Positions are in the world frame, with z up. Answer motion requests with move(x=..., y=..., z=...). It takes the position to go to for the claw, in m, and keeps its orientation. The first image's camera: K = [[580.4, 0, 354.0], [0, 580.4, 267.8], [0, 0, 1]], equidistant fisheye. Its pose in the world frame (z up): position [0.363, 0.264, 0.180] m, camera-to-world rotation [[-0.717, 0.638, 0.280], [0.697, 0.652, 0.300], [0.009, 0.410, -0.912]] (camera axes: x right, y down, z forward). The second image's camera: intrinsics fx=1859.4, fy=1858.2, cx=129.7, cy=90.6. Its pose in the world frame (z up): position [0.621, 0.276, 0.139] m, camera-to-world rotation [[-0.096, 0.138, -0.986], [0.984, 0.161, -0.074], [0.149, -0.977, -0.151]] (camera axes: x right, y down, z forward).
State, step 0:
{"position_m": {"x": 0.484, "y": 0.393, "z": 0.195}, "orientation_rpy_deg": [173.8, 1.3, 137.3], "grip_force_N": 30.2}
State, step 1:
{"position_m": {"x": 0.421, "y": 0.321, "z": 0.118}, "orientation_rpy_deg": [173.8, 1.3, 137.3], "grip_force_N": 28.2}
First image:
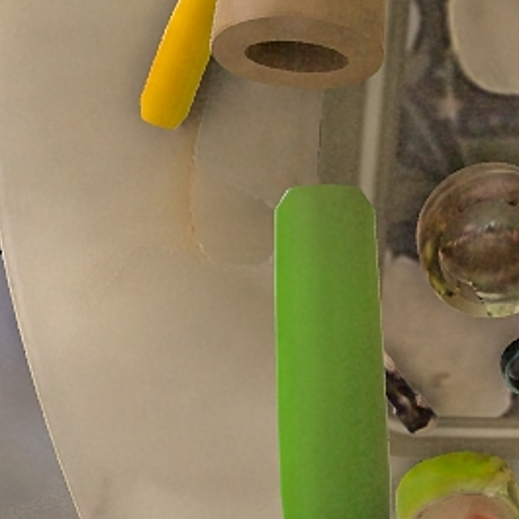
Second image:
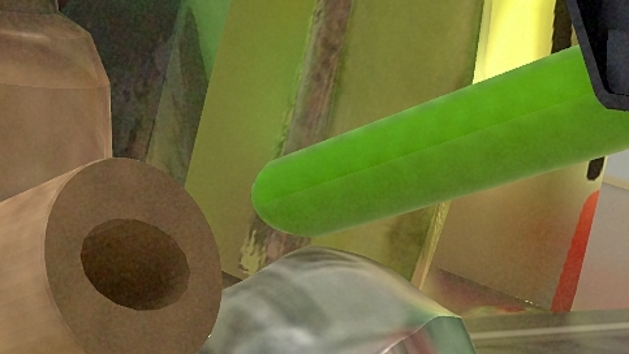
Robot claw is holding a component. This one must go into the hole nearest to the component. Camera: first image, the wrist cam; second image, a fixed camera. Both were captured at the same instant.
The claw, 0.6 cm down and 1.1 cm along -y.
move(x=0.421, y=0.310, z=0.112)

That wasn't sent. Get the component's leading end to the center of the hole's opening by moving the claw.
move(x=0.411, y=0.303, z=0.104)
